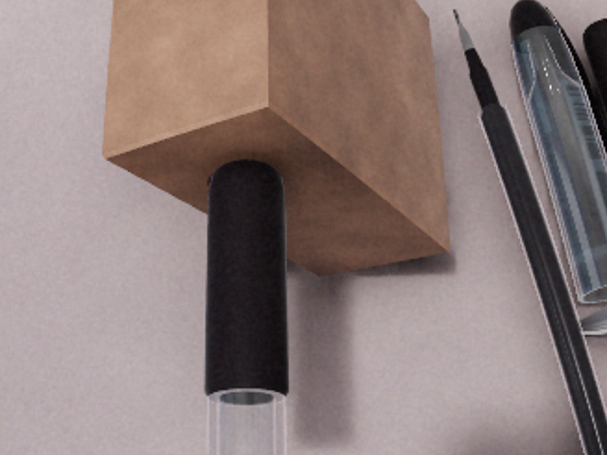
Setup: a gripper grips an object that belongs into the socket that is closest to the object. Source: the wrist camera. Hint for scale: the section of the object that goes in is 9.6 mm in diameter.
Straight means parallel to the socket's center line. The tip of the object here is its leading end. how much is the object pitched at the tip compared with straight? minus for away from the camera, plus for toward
-3°
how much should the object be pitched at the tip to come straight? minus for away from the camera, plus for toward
+3°
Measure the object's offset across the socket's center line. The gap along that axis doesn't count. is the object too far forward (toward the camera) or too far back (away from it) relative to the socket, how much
too far forward, 5 mm
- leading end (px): (246, 174)
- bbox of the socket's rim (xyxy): [207, 166, 285, 198]
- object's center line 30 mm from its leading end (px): (246, 409)
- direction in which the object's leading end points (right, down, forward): [-0.01, -0.95, 0.30]
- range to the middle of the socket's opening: 12.0 cm
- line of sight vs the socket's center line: 66°
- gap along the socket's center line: 1 mm
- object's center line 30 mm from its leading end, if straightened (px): (248, 412)
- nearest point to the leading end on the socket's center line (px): (246, 190)
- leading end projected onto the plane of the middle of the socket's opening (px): (246, 166)
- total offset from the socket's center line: 5 mm
